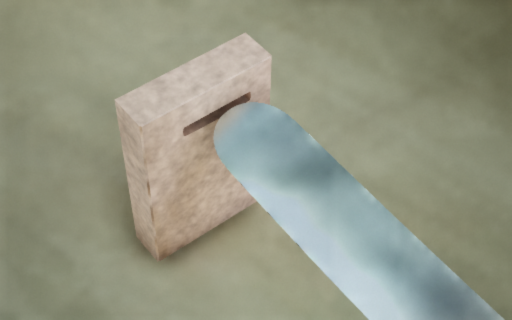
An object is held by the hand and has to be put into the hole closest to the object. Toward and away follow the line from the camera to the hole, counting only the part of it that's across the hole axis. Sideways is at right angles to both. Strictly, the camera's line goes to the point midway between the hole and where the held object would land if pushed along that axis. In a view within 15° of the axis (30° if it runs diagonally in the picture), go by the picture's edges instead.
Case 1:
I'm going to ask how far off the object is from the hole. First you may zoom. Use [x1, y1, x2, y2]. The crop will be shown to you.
[150, 40, 430, 320]
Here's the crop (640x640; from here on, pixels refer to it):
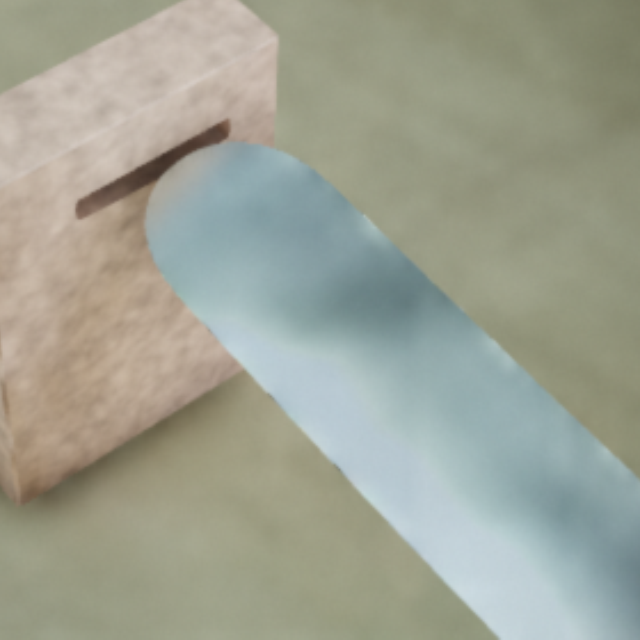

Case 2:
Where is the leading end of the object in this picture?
x=177, y=162

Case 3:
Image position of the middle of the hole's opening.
x=154, y=169

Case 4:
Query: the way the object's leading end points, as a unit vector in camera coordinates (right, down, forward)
[-0.60, -0.61, 0.51]

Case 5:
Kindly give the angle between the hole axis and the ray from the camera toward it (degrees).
56

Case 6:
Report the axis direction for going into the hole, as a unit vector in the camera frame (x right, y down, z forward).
[-0.62, -0.61, 0.50]

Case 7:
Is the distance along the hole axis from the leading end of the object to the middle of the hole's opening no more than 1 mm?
no

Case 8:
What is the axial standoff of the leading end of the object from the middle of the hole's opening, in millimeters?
3

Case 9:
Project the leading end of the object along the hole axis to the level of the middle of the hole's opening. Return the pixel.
x=166, y=151

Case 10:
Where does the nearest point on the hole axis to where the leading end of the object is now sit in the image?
x=166, y=180

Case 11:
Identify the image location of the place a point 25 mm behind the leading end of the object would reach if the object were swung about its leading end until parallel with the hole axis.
x=281, y=261

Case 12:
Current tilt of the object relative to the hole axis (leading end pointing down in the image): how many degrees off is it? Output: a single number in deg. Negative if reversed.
-1

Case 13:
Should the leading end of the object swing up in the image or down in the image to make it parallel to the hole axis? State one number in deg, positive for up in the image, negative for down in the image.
-1

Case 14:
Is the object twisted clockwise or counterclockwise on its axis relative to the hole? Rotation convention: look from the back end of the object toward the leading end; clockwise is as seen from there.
counterclockwise

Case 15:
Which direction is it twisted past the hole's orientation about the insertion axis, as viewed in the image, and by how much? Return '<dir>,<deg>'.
counterclockwise,14

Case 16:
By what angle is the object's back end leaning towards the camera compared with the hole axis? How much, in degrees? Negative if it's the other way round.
1

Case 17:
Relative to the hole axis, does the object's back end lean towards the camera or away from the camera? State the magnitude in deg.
1° towards

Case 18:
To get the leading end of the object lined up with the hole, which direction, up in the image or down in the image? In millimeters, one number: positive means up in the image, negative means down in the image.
-3

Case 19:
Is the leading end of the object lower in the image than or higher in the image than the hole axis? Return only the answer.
higher

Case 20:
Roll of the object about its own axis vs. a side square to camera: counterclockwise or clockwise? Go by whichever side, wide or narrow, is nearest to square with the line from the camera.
clockwise

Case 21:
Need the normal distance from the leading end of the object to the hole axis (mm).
3
